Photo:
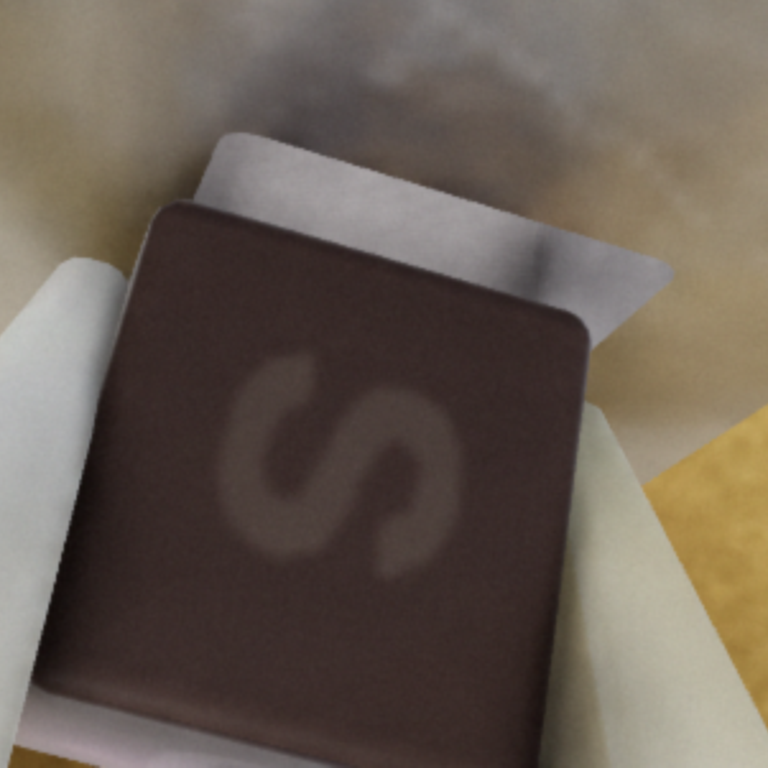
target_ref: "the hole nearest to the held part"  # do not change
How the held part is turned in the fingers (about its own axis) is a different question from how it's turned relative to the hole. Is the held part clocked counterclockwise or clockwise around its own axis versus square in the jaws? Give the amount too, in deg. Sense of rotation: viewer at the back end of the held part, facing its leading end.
counterclockwise, 1 deg
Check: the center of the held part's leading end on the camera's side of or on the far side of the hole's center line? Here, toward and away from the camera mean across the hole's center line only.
far side
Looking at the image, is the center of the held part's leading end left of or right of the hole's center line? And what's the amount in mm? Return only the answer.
left, 3.7 mm
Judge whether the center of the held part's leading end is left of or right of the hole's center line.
left
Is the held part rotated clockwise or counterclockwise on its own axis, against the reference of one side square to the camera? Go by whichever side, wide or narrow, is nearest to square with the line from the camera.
clockwise
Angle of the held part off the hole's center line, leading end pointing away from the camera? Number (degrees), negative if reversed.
-1
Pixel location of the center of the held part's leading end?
(334, 321)
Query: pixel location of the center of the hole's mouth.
(392, 285)
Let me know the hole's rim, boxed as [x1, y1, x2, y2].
[149, 125, 686, 409]
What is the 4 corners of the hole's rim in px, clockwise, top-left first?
(225, 125), (686, 267), (522, 409), (149, 299)
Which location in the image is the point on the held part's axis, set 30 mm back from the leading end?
(240, 745)
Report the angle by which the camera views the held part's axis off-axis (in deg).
69 deg
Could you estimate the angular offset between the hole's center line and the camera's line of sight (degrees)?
66 deg
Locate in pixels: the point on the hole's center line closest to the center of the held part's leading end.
(387, 311)
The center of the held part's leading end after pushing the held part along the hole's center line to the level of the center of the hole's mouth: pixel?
(340, 296)
